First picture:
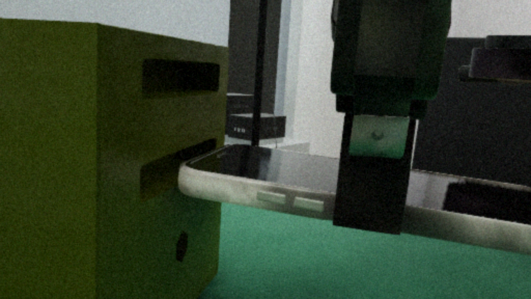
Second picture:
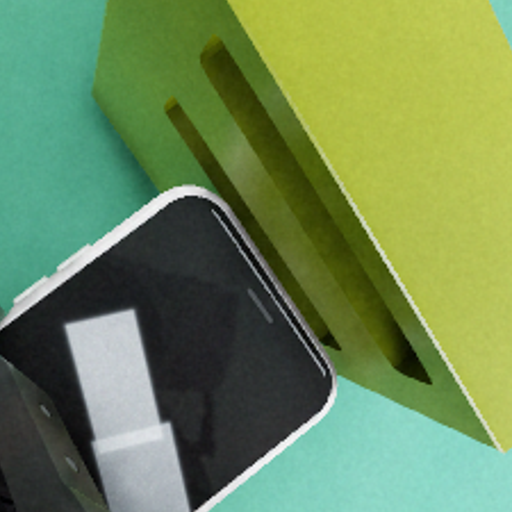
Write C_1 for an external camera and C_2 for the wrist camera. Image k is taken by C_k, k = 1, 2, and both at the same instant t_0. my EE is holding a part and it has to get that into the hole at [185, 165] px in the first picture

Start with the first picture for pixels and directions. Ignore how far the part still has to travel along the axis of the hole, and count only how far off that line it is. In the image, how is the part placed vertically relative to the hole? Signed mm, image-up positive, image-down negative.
+1 mm
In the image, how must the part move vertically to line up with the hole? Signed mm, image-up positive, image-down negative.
-1 mm
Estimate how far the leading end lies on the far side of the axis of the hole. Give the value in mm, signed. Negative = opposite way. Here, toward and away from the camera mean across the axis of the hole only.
15
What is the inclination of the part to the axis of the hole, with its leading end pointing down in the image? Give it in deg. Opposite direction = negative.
-3.0
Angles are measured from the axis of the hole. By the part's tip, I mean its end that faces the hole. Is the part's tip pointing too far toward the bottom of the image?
No
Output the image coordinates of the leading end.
x=202, y=163
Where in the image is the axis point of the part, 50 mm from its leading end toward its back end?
x=318, y=182
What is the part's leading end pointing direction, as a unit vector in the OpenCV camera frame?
[-0.97, -0.15, 0.20]
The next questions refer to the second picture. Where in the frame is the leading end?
x=278, y=284
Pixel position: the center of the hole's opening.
x=255, y=233
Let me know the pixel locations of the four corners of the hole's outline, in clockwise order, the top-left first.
x=172, y=92, x=345, y=353, x=319, y=343, x=161, y=109
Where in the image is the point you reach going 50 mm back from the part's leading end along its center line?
x=128, y=399
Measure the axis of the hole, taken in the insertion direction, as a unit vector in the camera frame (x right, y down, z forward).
[0.78, -0.61, 0.11]
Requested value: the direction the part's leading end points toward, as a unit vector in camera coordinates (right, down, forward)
[0.79, -0.60, 0.06]
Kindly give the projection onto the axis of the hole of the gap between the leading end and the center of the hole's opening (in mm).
2 mm
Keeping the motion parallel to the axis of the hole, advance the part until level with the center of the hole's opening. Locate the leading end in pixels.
x=283, y=280
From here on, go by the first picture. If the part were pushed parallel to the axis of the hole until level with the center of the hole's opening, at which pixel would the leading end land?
x=198, y=163
